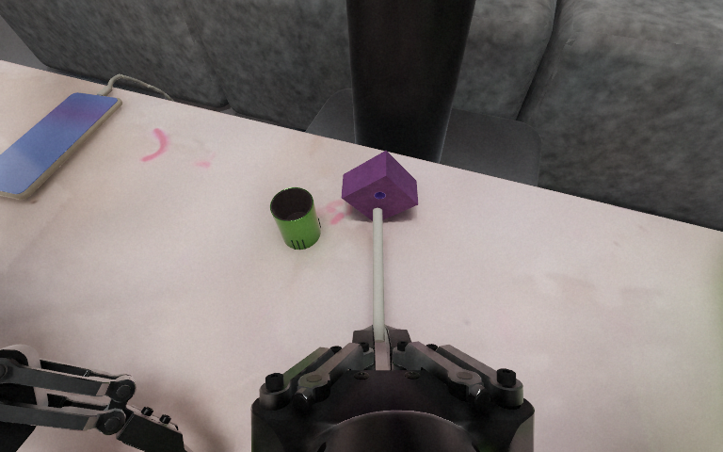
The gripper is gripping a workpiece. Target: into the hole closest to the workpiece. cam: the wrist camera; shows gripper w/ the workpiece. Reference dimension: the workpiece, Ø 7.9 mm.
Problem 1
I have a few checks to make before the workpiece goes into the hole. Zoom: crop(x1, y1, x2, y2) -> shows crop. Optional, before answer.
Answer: crop(330, 180, 430, 280)
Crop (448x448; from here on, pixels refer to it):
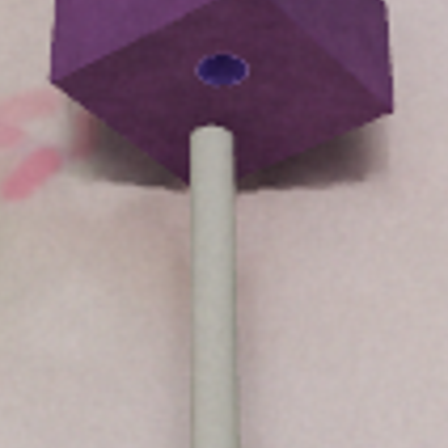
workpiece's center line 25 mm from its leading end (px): (212, 255)
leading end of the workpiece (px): (211, 137)
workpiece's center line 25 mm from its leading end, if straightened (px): (210, 253)
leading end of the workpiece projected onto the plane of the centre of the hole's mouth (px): (212, 81)

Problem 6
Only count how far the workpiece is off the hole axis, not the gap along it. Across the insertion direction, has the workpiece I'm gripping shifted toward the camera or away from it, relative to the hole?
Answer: It has shifted away from the camera.

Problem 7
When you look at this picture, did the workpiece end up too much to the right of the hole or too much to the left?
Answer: left

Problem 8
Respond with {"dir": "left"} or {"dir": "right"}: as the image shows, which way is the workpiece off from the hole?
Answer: {"dir": "left"}
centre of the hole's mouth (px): (222, 70)
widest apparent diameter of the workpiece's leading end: 44 px
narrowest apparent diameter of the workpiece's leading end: 25 px

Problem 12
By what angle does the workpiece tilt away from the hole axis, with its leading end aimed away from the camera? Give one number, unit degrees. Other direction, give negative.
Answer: -1
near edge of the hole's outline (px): (222, 54)

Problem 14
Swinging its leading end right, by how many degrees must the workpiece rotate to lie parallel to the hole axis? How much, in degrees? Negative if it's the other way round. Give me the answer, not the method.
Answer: 1

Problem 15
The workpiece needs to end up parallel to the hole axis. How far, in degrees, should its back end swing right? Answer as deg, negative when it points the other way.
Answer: -1
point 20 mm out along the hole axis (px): (222, 158)
